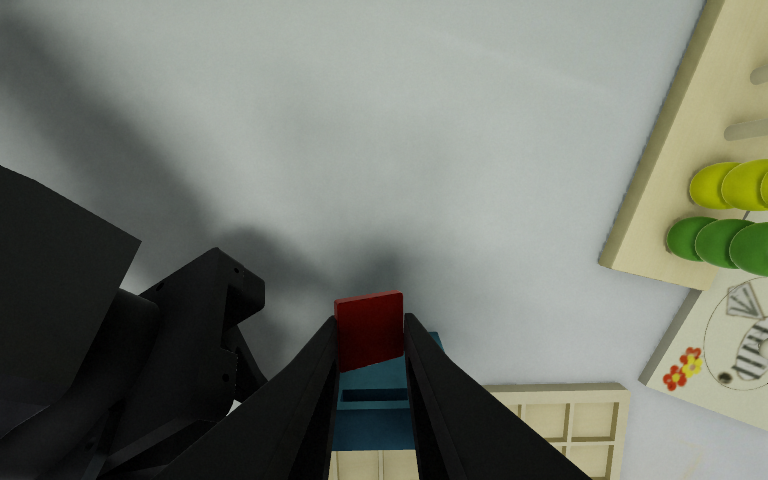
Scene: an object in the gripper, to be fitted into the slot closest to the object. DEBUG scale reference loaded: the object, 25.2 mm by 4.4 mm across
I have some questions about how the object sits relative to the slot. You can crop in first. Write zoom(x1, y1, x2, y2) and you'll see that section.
zoom(240, 220, 500, 480)
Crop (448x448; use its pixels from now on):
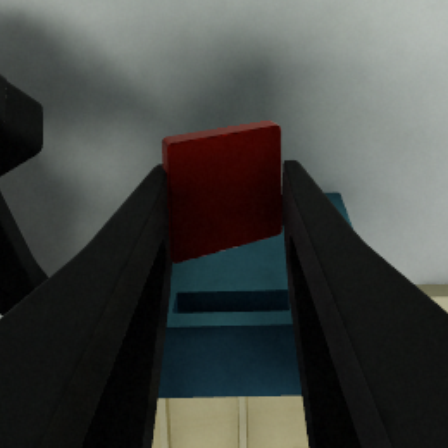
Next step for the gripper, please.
Turn the object 25.7° clockwise, as seen from its rear end. Move the object 11.1 mm away from the viewer. Then push it straight in.
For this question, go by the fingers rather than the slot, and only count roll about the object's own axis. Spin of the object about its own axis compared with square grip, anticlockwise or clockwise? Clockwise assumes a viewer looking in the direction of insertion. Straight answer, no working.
anticlockwise
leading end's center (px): [226, 244]
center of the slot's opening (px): [231, 301]
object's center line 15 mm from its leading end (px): [225, 177]
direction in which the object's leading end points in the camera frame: [0.02, 0.99, 0.13]
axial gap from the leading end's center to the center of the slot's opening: 22.2 mm
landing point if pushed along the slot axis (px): [230, 336]
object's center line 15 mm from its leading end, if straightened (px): [224, 178]
